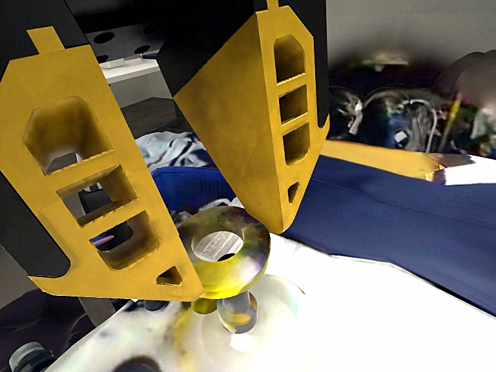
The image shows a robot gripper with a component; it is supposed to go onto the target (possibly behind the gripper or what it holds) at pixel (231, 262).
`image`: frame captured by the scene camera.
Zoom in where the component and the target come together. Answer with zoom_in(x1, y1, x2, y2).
zoom_in(140, 200, 290, 350)
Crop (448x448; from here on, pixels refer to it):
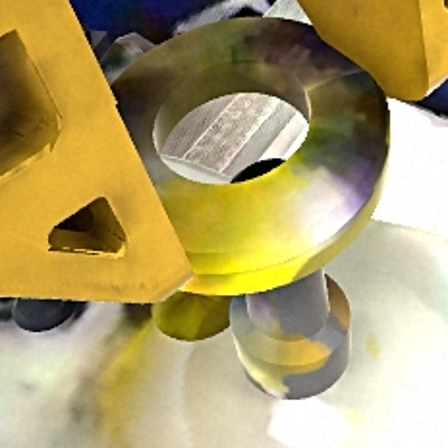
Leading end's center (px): [241, 150]
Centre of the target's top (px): [273, 186]
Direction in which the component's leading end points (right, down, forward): [0.08, 0.80, 0.59]
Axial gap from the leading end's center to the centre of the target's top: 5.4 mm
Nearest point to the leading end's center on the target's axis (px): [270, 152]
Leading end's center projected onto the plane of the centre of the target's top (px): [246, 183]
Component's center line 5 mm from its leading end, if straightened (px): [237, 117]
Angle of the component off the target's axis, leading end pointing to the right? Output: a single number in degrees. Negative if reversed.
+3
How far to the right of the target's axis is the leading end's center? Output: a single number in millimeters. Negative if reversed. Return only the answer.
-3.2
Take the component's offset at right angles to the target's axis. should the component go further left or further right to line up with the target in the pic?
further right
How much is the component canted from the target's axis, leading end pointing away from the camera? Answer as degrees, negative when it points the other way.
+5
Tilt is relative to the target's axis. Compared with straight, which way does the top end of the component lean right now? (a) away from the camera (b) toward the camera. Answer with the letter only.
b
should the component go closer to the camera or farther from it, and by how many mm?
closer to the camera, 1.0 mm
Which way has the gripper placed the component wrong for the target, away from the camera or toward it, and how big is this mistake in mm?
Away from the camera, 1.0 mm.
